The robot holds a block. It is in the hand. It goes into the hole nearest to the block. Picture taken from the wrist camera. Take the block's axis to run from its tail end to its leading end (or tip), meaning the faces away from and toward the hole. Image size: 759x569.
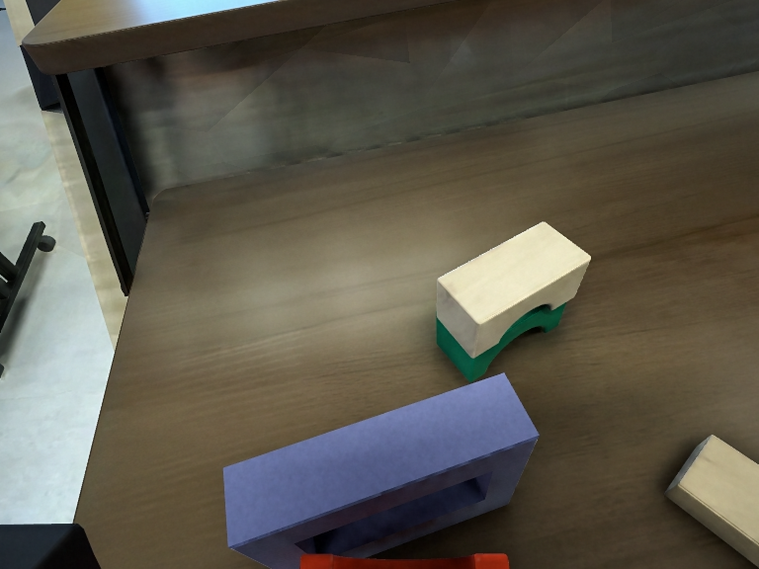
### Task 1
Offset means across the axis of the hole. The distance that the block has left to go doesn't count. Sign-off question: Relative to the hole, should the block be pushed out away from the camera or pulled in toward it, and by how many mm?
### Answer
Out away from the camera, 2.4 mm
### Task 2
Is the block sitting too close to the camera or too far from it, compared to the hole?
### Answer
Too close
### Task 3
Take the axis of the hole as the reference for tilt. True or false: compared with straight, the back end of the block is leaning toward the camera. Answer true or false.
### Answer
false
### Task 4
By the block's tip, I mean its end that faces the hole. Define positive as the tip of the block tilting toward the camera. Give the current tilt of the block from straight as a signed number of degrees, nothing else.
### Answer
4
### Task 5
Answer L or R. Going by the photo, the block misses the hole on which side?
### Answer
L
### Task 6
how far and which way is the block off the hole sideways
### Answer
2.7 mm left
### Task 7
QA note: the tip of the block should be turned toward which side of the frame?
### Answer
Left
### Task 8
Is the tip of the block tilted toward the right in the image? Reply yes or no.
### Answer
yes
